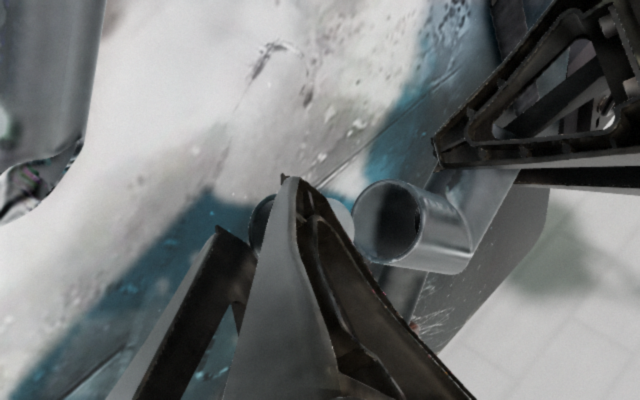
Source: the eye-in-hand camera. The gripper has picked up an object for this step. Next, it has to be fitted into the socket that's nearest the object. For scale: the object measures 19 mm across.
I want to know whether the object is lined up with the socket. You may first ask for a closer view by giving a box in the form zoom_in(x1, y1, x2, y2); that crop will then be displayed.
zoom_in(220, 140, 440, 360)
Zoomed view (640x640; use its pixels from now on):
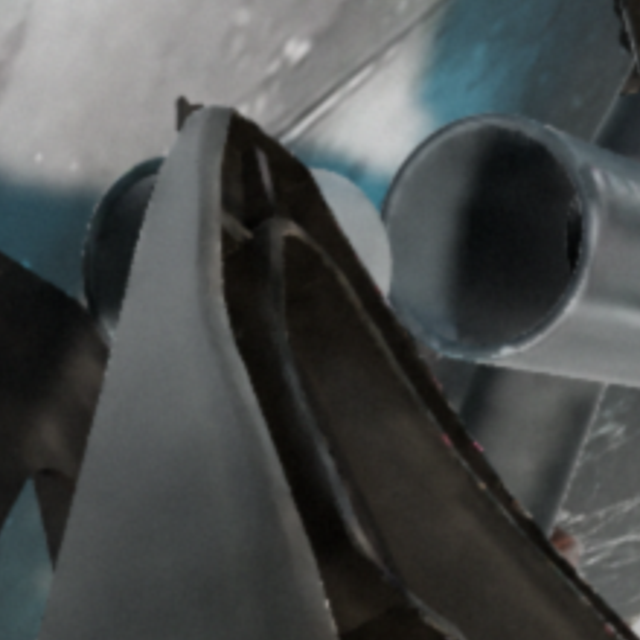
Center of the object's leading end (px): (307, 267)
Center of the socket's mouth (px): (481, 235)
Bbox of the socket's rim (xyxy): [388, 126, 580, 344]
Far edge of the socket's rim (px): (390, 213)
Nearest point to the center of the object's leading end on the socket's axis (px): (324, 190)
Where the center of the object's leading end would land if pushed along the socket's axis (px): (466, 301)
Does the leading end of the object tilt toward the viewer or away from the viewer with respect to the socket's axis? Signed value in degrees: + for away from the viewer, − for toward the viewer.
6
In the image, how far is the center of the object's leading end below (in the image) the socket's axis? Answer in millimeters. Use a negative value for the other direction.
8
